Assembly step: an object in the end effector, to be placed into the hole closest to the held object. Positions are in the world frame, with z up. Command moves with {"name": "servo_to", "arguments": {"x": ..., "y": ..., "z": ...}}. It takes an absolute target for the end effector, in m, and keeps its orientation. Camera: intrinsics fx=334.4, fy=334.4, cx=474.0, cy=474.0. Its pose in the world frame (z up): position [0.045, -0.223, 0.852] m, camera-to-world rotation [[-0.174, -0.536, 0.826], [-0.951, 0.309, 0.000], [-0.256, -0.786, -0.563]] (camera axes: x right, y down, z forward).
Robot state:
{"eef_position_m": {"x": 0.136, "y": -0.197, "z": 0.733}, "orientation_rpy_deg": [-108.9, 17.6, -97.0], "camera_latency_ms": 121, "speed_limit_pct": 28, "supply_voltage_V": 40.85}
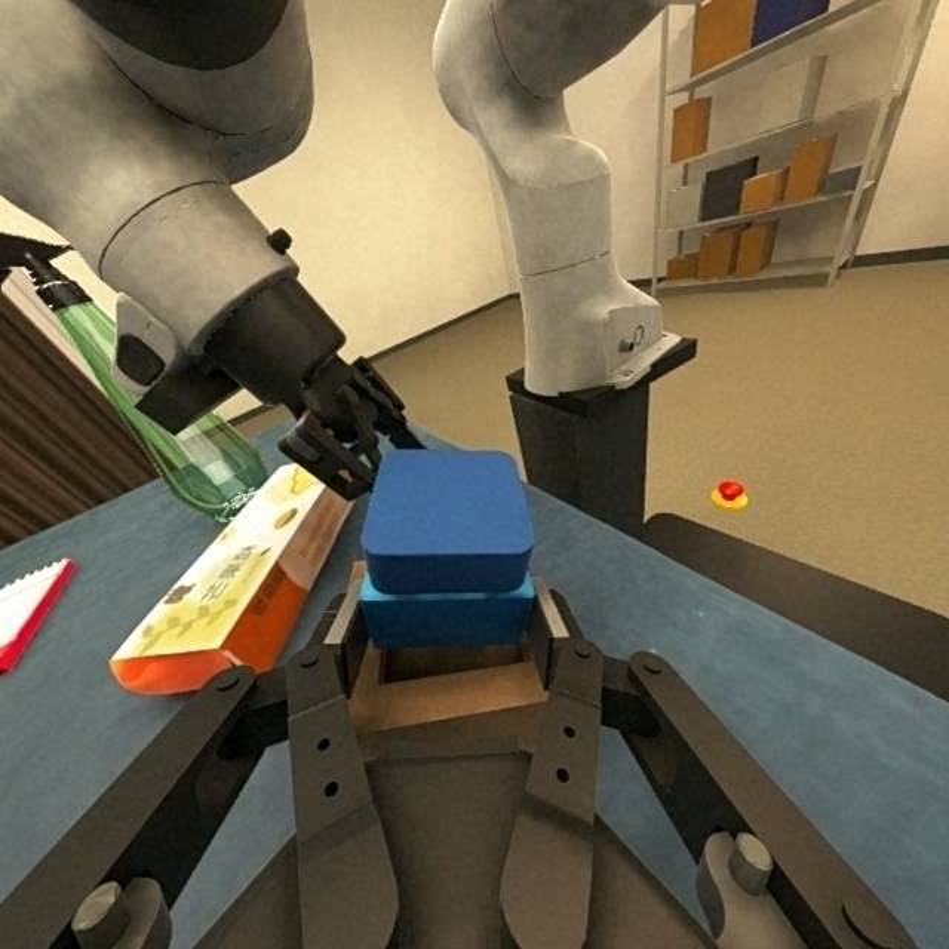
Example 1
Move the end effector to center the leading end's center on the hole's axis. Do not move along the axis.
{"name": "servo_to", "arguments": {"x": 0.129, "y": -0.198, "z": 0.734}}
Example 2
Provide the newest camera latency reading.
121 ms
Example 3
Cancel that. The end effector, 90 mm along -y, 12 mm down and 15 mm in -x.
{"name": "servo_to", "arguments": {"x": 0.121, "y": -0.287, "z": 0.721}}
